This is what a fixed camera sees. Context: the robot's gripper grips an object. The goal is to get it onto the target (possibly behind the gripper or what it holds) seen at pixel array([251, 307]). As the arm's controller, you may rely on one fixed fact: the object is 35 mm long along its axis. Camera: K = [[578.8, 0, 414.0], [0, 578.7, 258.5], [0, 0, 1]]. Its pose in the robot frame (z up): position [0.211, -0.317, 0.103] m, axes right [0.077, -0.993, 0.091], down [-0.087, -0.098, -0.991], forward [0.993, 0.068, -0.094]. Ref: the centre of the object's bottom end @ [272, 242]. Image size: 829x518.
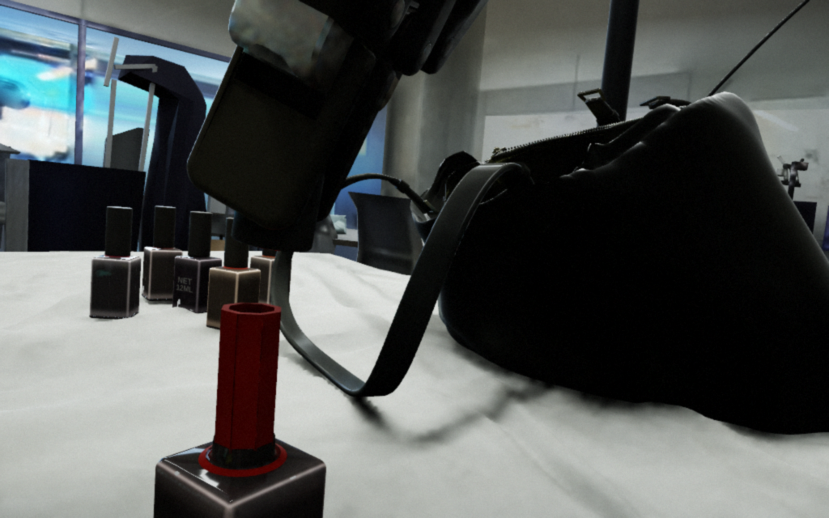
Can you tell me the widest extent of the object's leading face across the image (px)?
82 px
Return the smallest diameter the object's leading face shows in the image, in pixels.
15 px
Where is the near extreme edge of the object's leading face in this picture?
[271, 250]
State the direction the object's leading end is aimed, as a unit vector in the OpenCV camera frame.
[-0.20, 0.96, 0.17]
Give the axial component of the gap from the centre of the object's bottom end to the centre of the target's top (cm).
1.39 cm
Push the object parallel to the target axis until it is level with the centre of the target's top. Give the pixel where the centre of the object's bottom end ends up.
[267, 306]
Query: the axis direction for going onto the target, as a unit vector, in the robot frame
[0.00, 0.00, -1.00]
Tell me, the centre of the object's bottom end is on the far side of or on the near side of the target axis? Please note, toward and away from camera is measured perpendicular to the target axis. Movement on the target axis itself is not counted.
Far side
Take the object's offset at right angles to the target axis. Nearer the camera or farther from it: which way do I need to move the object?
Nearer the camera.
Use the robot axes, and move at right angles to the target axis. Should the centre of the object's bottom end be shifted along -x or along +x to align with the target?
-x
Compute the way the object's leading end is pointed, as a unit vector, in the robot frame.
[0.07, 0.12, -0.99]
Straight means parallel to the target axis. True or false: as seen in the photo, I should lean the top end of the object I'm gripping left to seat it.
True
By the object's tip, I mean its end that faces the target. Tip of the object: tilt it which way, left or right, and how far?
5° to the right
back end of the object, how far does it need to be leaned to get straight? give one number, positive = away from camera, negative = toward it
+6°
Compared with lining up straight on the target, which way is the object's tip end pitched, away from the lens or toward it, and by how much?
Away from the lens, 6°
